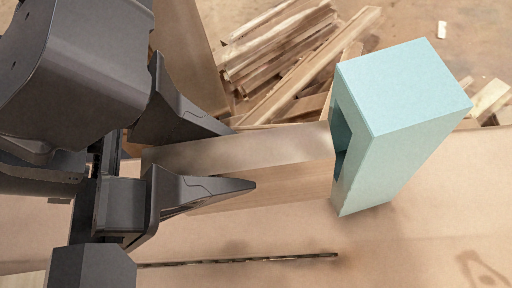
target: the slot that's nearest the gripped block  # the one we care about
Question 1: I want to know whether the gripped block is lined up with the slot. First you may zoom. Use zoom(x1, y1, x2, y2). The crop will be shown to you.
zoom(190, 60, 410, 280)
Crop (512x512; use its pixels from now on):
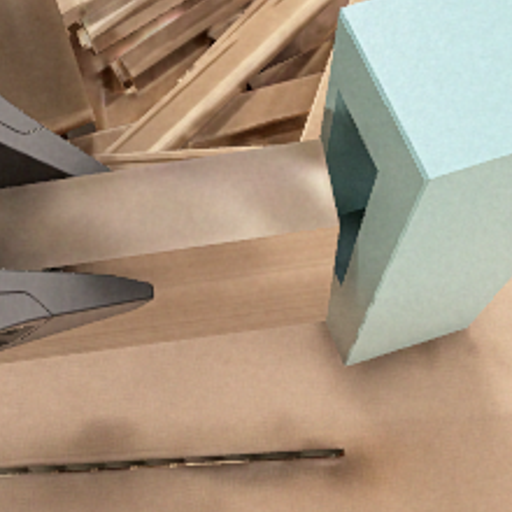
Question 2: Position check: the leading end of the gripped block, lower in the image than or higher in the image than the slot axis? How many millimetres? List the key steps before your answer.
Leading end at (323, 242), slot at (340, 202)
Gap along the axis ≈ 8.0 mm
Pushed straight in, it lands at (350, 234)
Its miss has a component of 33.8 px toward the bottom of the picture
Scale that way ≈ 3.58 px/mm
Offset = 33.8 / 3.58 = 9.4 mm
Answer: Lower, 9.4 mm
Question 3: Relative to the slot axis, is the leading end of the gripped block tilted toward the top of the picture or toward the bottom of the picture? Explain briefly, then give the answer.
Leading end at (323, 242)
50 mm back along its center line: (148, 267)
If it were straight, that would be at (153, 296)
The difference has a component of 28.6 px toward the top of the picture
At about 3.56 px/mm, that's 28.6 / 3.56 = 8.0 mm
Its back end leans asin(8.0 / 50) = 9° that way, so its leading end points toward the bottom of the picture
Answer: Down
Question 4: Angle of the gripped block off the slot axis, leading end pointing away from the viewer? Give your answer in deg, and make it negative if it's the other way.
-7
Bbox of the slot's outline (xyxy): [314, 88, 378, 287]
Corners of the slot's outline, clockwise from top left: (338, 88), (378, 170), (341, 287), (314, 223)
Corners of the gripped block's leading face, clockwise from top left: (320, 138), (339, 225), (326, 320), (313, 254)
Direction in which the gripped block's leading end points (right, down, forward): [0.98, -0.15, -0.11]
